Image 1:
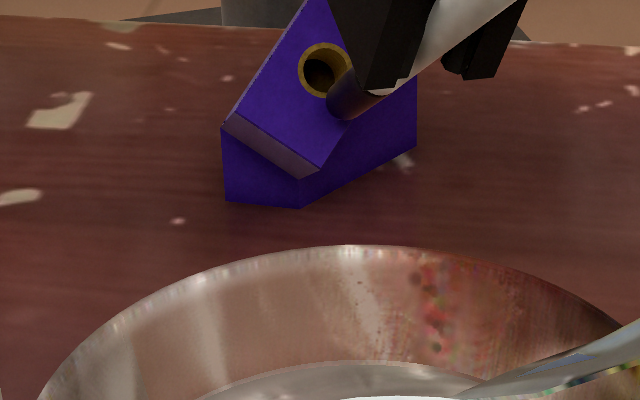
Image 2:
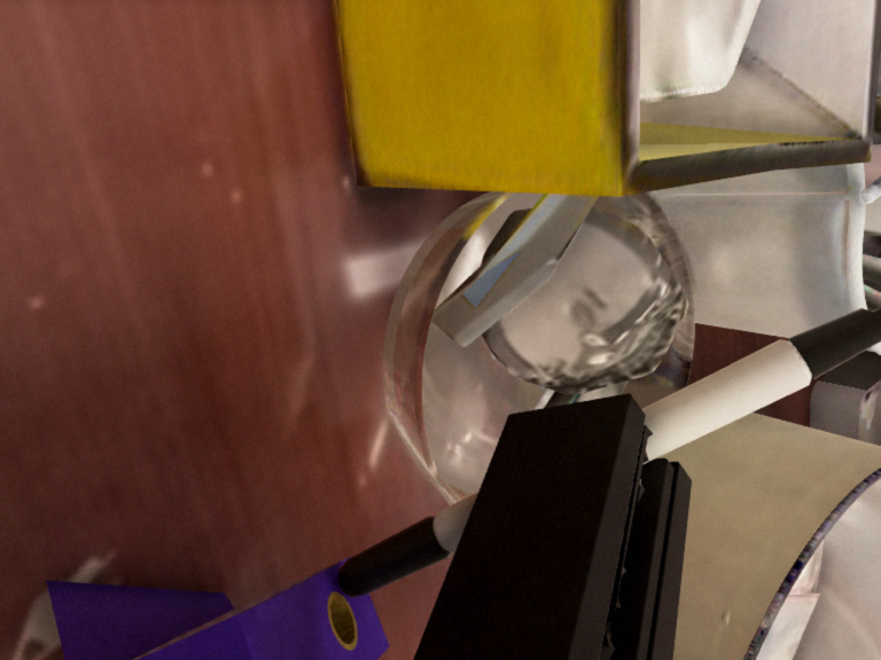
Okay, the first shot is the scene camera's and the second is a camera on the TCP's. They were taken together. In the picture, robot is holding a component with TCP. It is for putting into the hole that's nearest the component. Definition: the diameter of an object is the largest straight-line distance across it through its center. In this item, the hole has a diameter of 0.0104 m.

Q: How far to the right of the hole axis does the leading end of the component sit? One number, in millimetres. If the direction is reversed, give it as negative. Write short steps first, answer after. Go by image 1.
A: Leading end at (339, 104), hole at (325, 70)
Gap along the axis ≈ 1.6 mm
Pushed straight in, it lands at (338, 105)
Its miss has a component of 13.4 px to the right
Scale that way ≈ 4.23 px/mm
Offset = 13.4 / 4.23 = 3.2 mm
Answer: +3.2
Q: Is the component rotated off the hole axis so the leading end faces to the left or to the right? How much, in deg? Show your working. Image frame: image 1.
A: Leading end at (339, 104)
50 mm back along its center line: (412, 46)
If it were straight, that would be at (382, 76)
The difference has a component of 30.7 px to the right
At about 4.92 px/mm, that's 30.7 / 4.92 = 6.2 mm
Its rear end leans asin(6.2 / 50) = 7° that way, so its leading end points to the left
Answer: Left, 7°
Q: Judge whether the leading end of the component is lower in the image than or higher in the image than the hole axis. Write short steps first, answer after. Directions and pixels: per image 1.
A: Leading end at (339, 104), hole at (325, 70)
Gap along the axis ≈ 1.6 mm
Pushed straight in, it lands at (338, 105)
Its miss has a component of 35.0 px toward the bottom of the picture
Scale that way ≈ 4.26 px/mm
Offset = 35.0 / 4.26 = 8.2 mm
Answer: Lower
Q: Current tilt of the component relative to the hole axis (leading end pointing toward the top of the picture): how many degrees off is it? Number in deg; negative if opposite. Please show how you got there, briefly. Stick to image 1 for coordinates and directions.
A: Leading end at (339, 104)
50 mm back along its center line: (412, 46)
If it were straight, that would be at (382, 76)
The difference has a component of 30.4 px toward the top of the picture
At about 4.99 px/mm, that's 30.4 / 4.99 = 6.1 mm
Its rear end leans asin(6.1 / 50) = 7° that way, so its leading end points toward the bottom of the picture
Answer: -7
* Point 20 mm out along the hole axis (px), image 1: (339, 57)
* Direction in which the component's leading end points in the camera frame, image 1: [-0.28, 0.17, 0.95]
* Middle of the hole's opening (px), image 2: (342, 620)
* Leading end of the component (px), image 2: (345, 582)
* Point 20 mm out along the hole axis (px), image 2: (420, 586)
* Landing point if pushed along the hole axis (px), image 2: (339, 584)
